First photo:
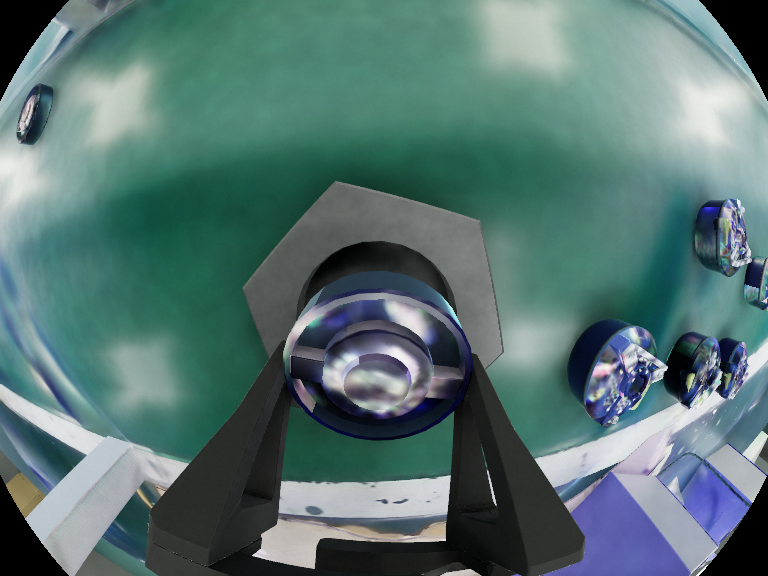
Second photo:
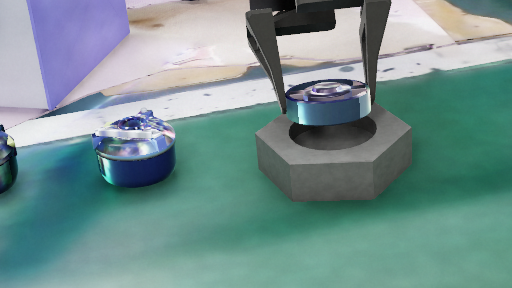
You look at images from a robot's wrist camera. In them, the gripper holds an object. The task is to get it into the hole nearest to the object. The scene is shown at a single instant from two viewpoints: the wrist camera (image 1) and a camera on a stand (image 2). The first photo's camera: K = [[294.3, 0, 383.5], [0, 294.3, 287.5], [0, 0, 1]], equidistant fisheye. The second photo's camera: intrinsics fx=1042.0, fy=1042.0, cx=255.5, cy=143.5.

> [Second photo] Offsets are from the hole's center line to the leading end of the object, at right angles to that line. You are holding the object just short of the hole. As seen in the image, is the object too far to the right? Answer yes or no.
No
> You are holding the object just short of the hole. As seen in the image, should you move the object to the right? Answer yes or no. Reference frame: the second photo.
Yes
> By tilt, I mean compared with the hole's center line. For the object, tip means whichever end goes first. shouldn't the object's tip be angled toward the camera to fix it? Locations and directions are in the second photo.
no
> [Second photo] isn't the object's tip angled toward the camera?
yes
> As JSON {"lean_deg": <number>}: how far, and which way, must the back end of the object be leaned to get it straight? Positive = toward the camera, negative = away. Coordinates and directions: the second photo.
{"lean_deg": 9}
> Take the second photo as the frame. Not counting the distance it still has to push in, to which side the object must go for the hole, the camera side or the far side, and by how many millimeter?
To the camera side, 7 mm.
